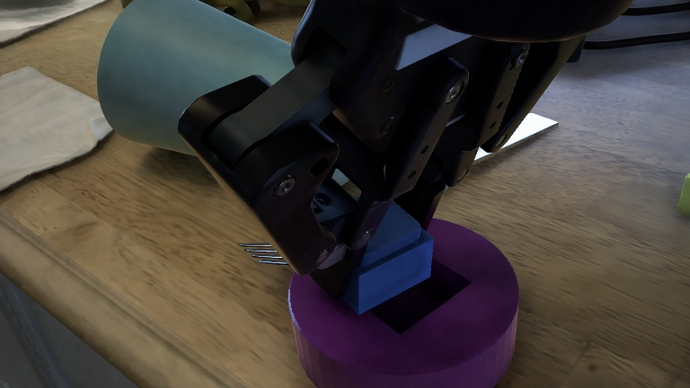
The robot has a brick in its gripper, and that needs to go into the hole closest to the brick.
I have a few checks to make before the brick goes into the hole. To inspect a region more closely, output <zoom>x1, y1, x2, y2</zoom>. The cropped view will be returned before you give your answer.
<zoom>160, 28, 520, 388</zoom>
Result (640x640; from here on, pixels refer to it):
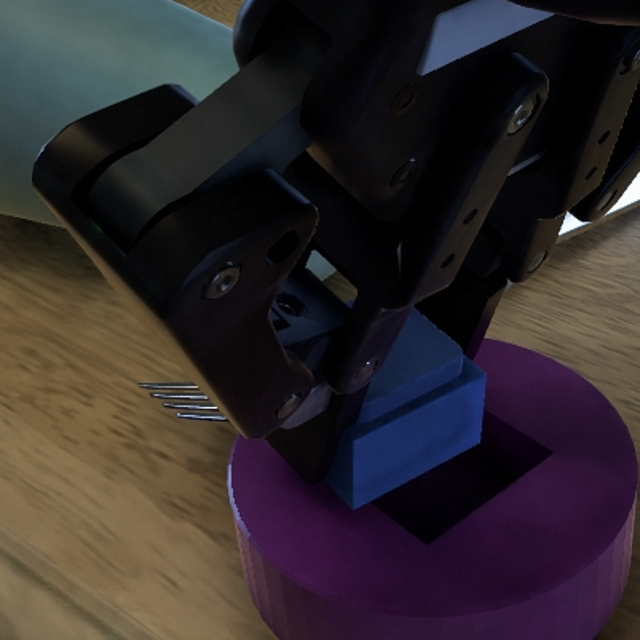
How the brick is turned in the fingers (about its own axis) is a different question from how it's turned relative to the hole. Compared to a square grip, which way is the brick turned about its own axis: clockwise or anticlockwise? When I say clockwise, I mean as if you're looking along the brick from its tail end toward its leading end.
Clockwise
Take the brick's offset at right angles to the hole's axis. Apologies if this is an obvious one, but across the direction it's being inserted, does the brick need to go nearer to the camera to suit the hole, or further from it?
nearer
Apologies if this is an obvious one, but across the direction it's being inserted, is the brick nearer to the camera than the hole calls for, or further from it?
further
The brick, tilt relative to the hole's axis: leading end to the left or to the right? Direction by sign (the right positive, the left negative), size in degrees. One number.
-4
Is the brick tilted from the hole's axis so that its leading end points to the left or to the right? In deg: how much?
Left, 4°
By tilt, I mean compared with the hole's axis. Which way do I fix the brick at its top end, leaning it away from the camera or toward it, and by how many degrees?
Away from the camera, 4°
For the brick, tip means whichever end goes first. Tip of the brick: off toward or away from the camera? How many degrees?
Away, 4°
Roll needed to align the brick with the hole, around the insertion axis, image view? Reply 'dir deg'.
ccw 6
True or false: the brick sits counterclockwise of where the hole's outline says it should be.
False.
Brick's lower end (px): (371, 429)
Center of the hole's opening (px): (428, 453)
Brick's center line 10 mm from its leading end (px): (371, 394)
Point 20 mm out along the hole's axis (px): (425, 378)
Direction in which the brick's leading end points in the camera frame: [0.02, 0.78, 0.63]
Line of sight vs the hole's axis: 47°
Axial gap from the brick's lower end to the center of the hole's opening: 4 mm
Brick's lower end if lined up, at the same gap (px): (428, 437)
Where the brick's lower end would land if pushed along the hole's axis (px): (372, 444)
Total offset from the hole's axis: 12 mm
